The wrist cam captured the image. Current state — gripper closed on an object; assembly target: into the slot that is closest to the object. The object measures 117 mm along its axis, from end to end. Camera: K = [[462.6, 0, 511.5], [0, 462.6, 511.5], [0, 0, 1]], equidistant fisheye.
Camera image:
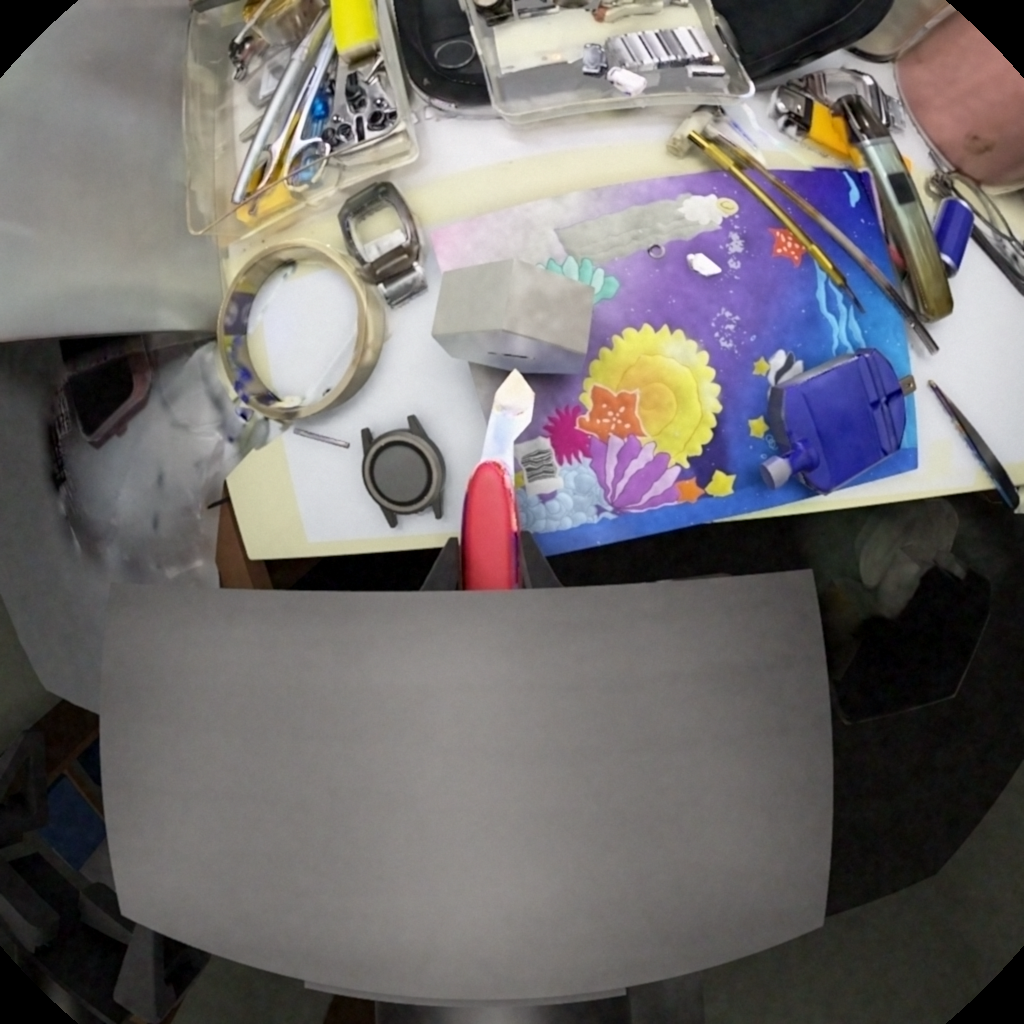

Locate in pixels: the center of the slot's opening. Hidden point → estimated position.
[511, 355]
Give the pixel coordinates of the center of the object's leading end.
[515, 368]
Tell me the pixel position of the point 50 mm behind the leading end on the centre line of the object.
[506, 513]
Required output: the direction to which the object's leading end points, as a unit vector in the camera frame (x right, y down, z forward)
[0.07, -0.96, -0.26]
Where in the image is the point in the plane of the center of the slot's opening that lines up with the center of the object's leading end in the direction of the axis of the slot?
[517, 359]
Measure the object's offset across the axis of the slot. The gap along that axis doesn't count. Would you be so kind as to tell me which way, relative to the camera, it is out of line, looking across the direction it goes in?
Away from the camera
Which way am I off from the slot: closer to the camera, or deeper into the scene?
Deeper into the scene.
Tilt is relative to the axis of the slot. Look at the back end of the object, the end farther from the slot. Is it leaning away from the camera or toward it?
Away
